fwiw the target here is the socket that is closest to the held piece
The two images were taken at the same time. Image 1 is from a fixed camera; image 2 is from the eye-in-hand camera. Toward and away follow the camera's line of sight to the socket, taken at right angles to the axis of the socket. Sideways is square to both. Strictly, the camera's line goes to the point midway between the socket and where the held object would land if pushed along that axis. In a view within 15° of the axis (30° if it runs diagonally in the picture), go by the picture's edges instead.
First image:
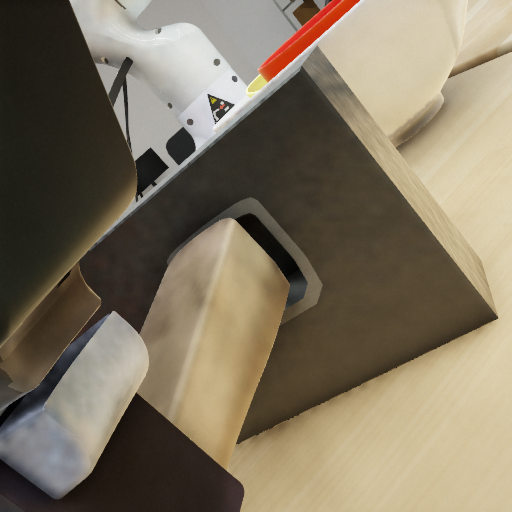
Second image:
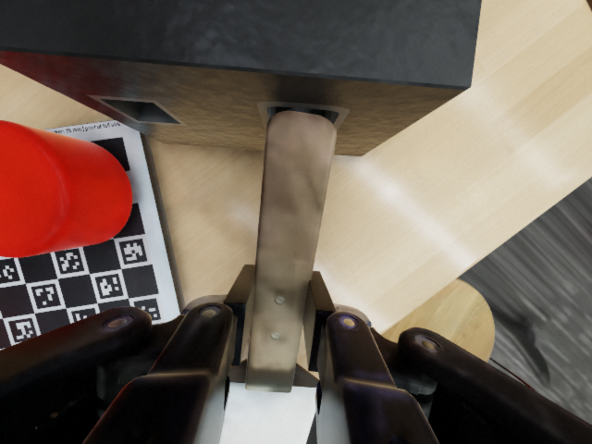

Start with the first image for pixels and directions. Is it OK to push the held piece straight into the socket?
No. Tilt the held piece's tail end 4 degrees toward the camera, pivoting on its leading end. Move the held piece 0.003 m right and 0.002 m away from the camera. Then guide it straight in.
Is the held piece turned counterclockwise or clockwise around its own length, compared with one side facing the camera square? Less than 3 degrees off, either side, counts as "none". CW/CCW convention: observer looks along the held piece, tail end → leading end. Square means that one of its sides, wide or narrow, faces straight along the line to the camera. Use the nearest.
Clockwise
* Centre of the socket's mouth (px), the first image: (246, 274)
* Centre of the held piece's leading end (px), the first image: (236, 267)
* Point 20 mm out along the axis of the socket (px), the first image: (227, 317)
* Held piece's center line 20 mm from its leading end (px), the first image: (212, 312)
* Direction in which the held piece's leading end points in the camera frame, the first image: [0.25, -0.52, 0.82]
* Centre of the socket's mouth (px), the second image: (301, 124)
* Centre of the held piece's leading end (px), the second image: (301, 124)
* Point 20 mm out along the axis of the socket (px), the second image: (298, 171)
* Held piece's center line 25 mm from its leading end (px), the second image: (294, 185)
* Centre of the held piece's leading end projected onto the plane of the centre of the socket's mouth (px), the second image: (302, 120)
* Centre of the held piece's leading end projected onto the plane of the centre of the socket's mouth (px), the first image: (237, 264)
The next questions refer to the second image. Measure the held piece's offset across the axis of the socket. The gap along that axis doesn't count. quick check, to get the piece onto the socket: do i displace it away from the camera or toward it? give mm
away from the camera, 4 mm
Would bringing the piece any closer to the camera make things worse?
Yes
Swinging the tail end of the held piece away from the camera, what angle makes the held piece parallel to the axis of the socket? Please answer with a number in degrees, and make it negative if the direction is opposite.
0
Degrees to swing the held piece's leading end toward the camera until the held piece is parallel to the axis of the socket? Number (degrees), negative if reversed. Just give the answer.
0
